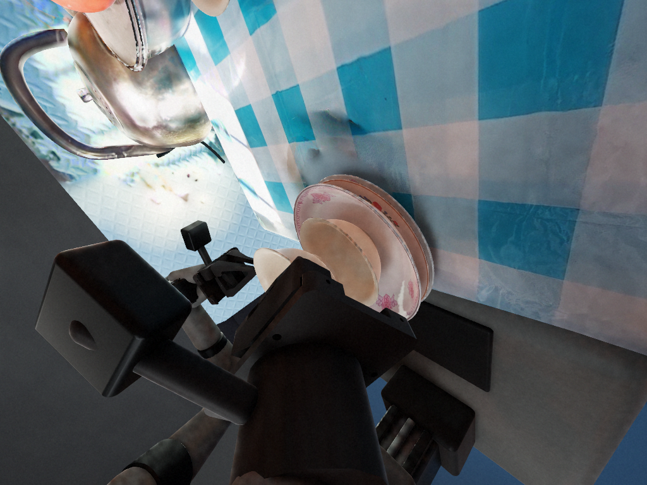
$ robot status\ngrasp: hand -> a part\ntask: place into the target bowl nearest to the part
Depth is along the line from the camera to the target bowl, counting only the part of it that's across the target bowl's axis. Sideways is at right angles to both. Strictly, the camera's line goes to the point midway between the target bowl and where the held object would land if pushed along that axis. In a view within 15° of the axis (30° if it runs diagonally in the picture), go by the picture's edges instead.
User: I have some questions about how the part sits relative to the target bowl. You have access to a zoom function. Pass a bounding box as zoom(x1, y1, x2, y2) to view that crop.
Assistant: zoom(250, 170, 410, 330)
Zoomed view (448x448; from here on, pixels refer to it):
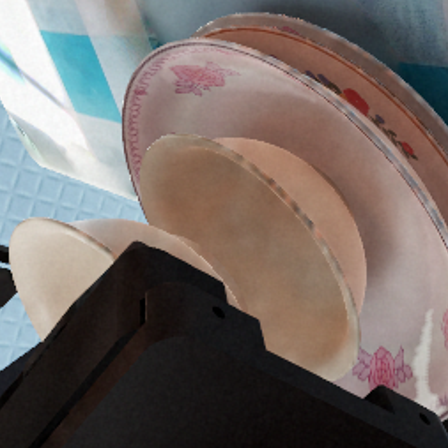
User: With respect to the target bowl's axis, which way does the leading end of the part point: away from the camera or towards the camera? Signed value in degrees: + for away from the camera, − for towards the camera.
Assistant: 5
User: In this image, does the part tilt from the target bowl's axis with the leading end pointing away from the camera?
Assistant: Yes
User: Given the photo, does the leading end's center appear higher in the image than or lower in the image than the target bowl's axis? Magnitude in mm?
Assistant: Higher, 1.7 mm
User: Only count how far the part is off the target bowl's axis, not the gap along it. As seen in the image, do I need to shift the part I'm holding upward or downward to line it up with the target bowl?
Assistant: downward
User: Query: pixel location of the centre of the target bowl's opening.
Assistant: (237, 263)
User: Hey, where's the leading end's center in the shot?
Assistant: (199, 288)
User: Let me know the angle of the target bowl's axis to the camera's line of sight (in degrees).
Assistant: 63°
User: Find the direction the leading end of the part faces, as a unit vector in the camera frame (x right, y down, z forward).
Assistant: [0.67, -0.51, 0.54]
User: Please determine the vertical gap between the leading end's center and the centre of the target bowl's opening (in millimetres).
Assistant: 19.2 mm
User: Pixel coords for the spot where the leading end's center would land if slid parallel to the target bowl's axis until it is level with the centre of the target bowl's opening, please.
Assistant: (234, 259)
